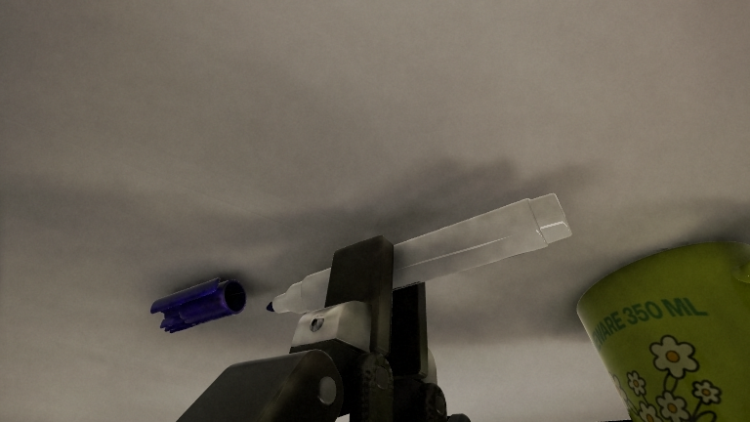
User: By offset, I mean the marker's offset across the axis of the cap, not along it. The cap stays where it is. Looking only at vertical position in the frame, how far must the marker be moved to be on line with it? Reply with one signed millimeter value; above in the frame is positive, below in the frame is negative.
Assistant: +9 mm

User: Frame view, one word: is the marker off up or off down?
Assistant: down

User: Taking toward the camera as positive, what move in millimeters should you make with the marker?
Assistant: 3 mm

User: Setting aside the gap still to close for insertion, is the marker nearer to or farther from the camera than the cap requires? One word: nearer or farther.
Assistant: farther

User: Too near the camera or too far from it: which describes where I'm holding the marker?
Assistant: Too far from it.

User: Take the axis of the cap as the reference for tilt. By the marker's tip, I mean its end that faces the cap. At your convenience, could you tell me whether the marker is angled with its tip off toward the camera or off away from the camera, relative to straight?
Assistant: Away

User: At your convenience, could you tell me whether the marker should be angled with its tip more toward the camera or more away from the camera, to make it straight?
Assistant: Toward
